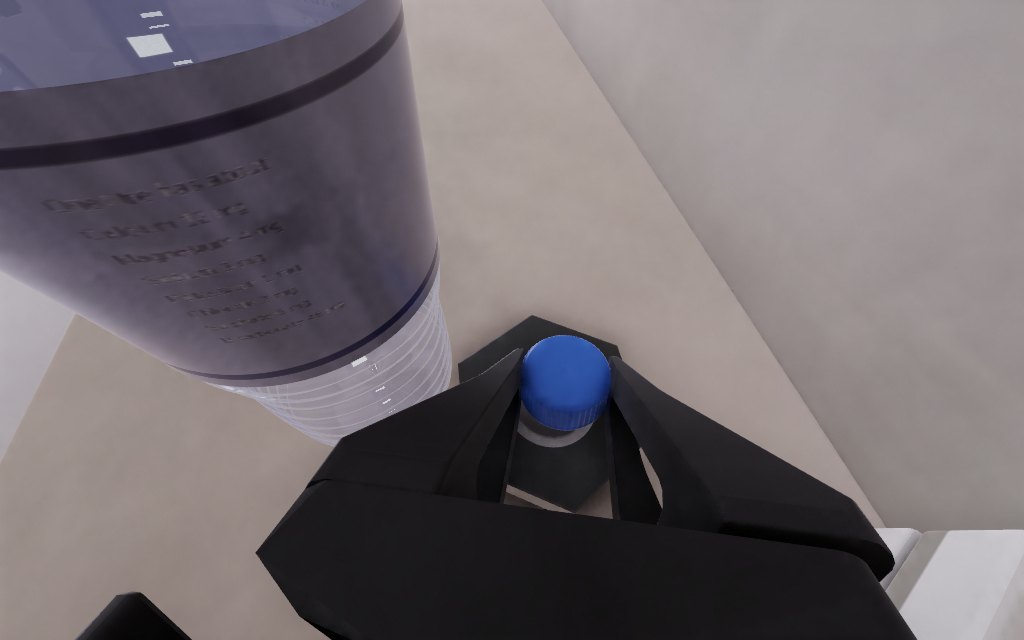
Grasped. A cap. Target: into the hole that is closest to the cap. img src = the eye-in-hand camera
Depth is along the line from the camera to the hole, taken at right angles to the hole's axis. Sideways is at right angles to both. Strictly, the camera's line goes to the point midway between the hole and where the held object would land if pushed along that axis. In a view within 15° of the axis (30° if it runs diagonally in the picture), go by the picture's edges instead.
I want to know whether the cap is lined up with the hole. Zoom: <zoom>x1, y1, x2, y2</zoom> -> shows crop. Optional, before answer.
<zoom>440, 310, 640, 510</zoom>
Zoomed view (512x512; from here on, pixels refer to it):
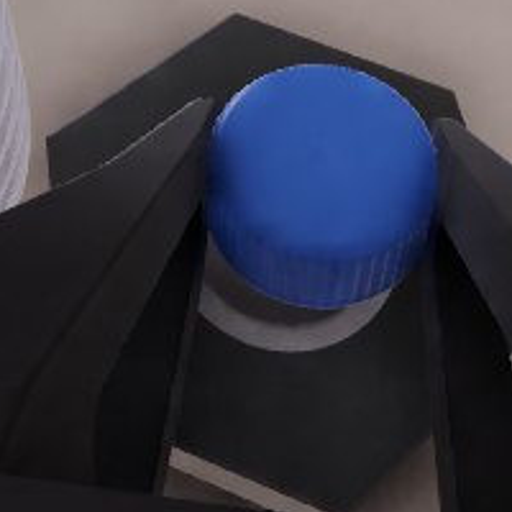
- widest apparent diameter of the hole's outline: 197 px
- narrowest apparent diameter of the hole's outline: 180 px
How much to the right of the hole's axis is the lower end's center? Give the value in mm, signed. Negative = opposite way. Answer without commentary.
3
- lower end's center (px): (315, 202)
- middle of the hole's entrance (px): (282, 227)
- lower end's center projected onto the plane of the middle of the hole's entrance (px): (288, 253)
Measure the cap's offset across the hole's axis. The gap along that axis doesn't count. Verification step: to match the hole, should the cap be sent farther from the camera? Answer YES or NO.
YES
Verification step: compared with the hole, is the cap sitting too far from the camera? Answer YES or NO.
NO
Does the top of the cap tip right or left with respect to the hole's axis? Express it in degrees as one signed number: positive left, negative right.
10
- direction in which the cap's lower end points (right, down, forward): [0.05, 0.63, 0.77]
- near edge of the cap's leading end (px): (267, 296)
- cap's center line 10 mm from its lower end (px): (320, 164)
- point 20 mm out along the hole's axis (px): (305, 179)
